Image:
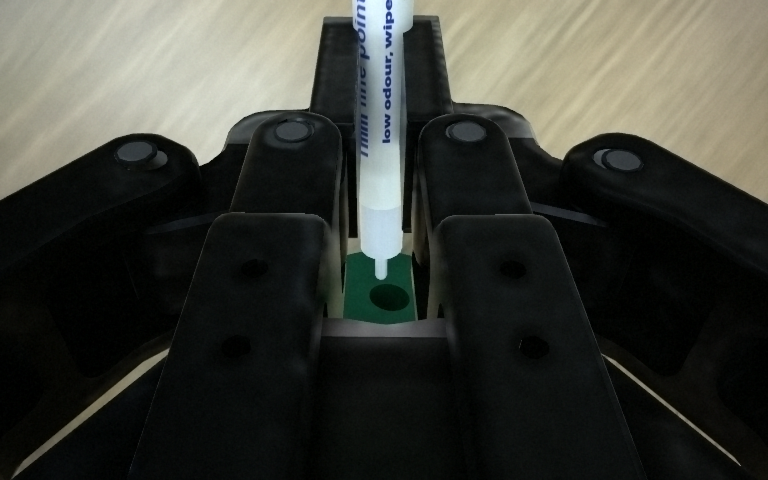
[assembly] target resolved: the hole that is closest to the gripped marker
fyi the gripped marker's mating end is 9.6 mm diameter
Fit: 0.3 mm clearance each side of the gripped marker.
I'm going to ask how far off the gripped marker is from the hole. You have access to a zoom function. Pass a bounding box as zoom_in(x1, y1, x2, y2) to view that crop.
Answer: zoom_in(300, 170, 490, 360)
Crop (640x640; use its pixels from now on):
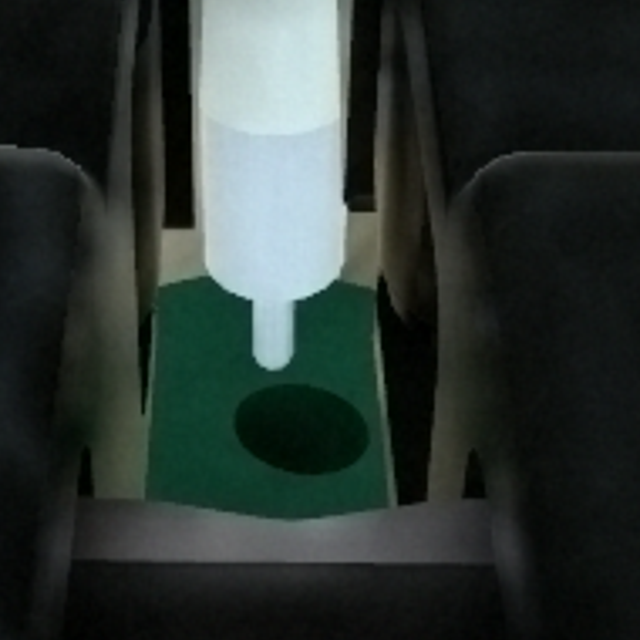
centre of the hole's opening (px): (301, 428)
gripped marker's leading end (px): (273, 364)
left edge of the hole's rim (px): (233, 416)
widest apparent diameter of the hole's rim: 137 px
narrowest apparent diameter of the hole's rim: 88 px
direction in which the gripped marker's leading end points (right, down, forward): [-0.01, 0.76, 0.65]
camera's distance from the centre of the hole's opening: 16.3 cm
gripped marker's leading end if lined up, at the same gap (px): (315, 354)
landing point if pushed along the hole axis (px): (260, 438)
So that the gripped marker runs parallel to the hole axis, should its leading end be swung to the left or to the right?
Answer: left
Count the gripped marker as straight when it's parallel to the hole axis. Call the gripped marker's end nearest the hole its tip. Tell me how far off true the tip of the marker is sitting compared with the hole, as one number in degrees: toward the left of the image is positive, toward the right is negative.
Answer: -7°
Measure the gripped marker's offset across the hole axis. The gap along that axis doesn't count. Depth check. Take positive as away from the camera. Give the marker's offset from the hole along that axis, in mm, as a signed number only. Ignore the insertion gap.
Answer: -2.0
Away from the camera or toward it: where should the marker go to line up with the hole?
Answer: Away from it
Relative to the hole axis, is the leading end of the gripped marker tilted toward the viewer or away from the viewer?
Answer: away
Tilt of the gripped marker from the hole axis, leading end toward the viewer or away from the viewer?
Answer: away
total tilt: 9°
